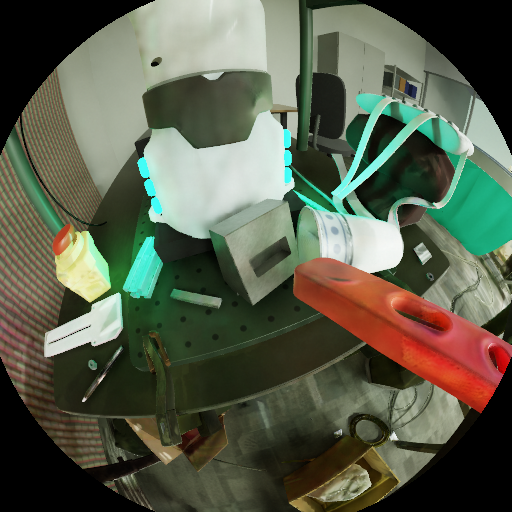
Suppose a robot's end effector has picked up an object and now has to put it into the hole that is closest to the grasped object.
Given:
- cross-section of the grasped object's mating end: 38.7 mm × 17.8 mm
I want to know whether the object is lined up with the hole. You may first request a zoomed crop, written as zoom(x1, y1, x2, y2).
zoom(200, 180, 480, 460)
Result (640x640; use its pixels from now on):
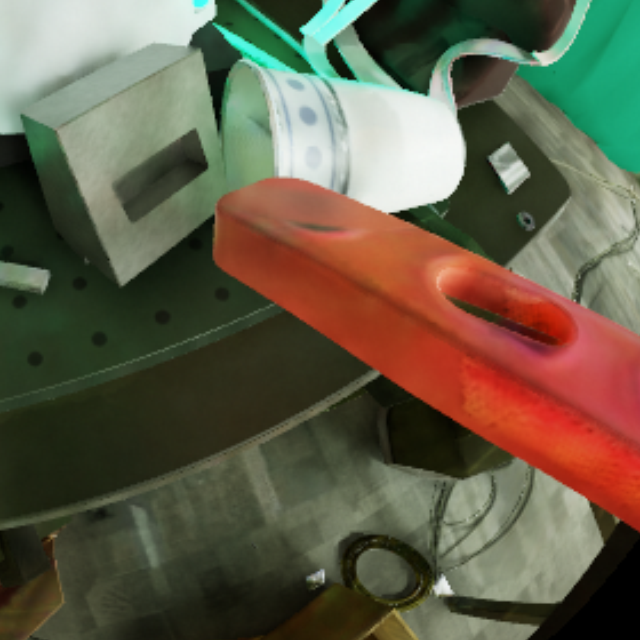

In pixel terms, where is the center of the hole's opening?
(164, 175)

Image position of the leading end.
(243, 210)

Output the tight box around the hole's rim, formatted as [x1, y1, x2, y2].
[111, 128, 208, 223]

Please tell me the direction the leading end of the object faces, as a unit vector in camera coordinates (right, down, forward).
[-0.58, -0.33, 0.75]

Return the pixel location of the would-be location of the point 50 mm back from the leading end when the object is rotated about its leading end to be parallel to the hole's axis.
(400, 286)

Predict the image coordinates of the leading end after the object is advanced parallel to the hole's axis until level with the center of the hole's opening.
(165, 173)

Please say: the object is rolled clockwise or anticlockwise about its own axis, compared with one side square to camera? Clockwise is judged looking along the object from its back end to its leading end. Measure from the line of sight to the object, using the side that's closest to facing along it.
Anticlockwise

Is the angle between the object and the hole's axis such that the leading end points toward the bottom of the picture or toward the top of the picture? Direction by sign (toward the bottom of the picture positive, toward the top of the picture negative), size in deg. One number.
-1

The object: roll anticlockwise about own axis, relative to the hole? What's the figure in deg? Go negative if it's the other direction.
-19
